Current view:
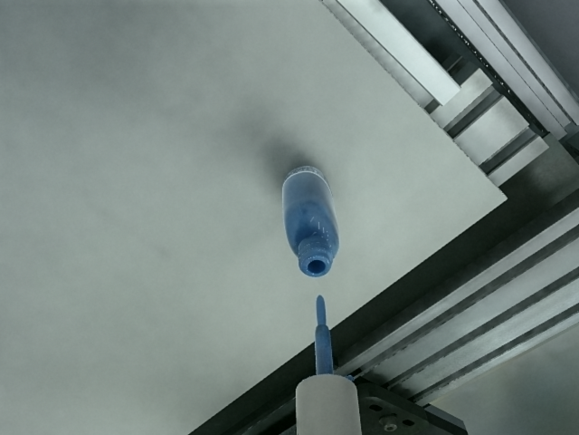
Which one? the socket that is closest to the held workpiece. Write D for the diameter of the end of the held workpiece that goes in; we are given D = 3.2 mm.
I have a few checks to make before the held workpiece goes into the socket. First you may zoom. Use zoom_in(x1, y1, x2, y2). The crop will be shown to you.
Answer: zoom_in(230, 230, 370, 370)
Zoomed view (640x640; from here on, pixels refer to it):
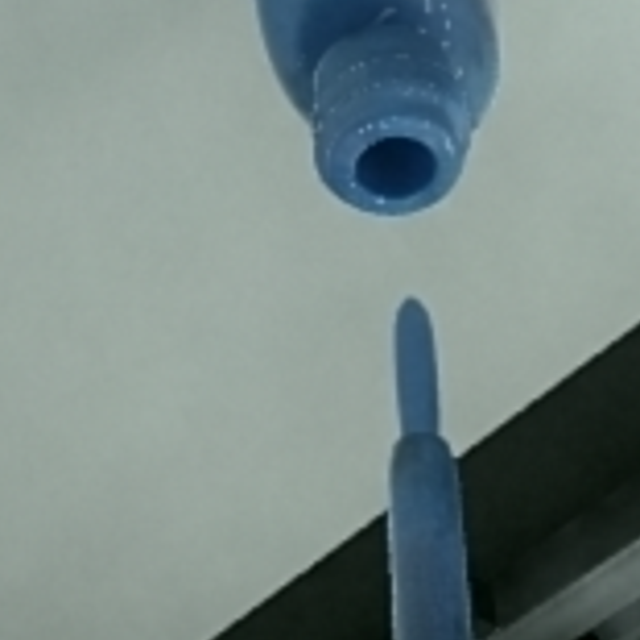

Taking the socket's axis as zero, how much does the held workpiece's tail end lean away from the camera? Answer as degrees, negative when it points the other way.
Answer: 1

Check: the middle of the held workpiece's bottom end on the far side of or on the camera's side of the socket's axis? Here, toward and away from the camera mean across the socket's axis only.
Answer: far side

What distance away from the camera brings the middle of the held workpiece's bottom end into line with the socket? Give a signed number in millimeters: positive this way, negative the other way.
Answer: -4.2

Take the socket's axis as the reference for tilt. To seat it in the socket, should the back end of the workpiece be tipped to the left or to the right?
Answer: right
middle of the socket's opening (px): [395, 168]
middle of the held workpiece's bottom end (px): [411, 302]
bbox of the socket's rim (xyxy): [356, 139, 434, 197]
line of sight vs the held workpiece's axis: 48°
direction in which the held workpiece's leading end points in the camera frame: [0.01, -0.60, 0.80]
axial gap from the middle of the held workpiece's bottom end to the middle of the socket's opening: 10.2 mm
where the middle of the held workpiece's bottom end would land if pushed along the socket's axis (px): [399, 207]
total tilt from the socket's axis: 2°
